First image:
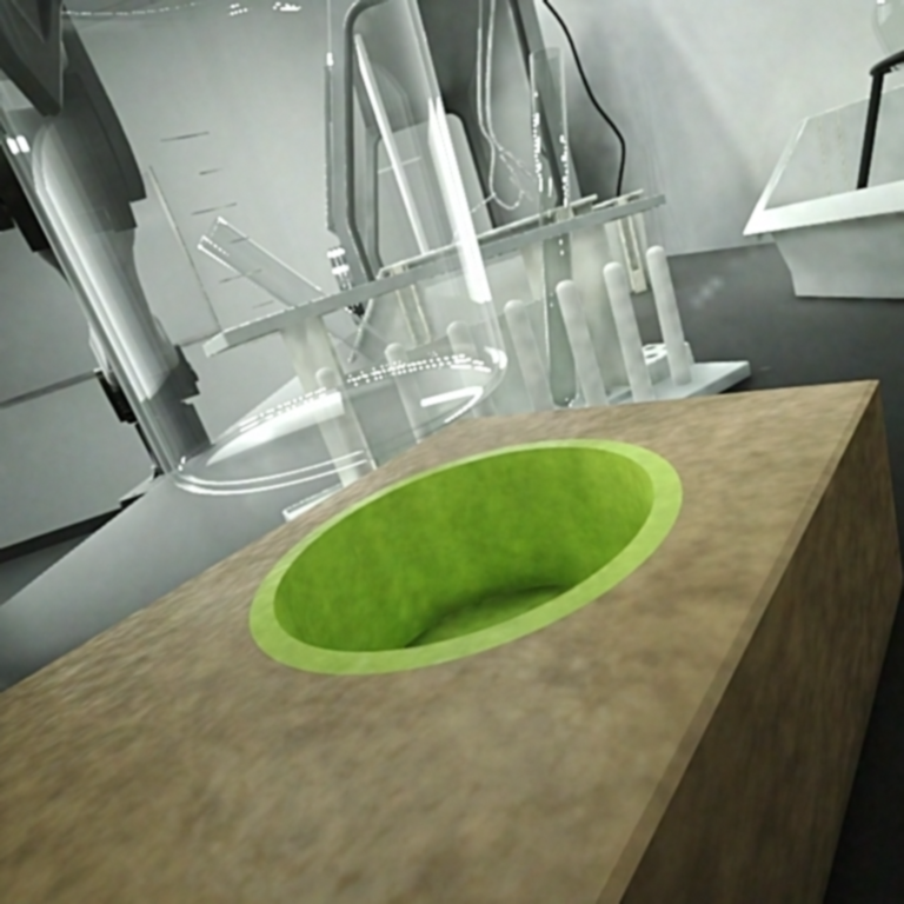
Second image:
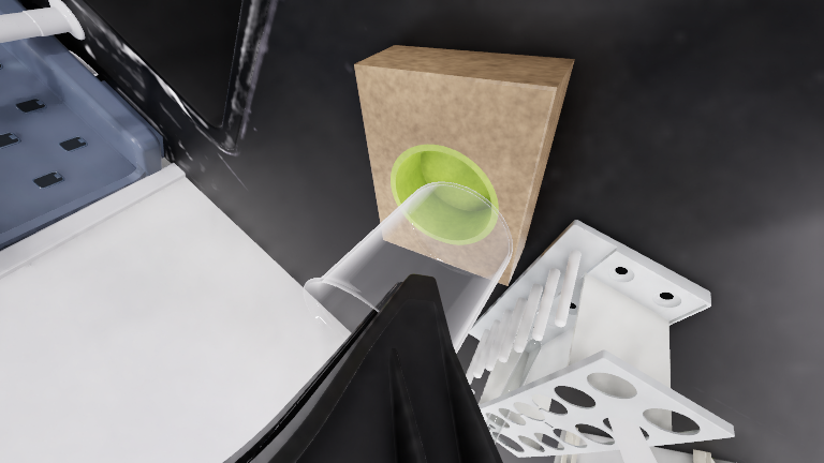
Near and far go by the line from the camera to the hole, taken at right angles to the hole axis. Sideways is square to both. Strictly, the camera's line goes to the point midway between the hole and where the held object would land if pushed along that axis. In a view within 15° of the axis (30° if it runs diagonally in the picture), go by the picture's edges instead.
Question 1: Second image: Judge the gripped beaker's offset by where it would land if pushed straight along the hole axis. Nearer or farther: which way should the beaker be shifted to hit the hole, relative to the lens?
Farther

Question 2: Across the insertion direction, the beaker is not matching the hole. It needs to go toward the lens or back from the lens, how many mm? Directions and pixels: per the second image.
Back from the lens, 9.5 mm.

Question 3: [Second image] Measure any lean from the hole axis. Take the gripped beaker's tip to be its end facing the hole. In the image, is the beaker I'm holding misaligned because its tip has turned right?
Yes

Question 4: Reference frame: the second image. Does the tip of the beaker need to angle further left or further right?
Further left

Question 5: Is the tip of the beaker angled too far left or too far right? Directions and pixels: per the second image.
Too far right

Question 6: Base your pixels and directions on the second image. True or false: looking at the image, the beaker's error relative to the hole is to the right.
True
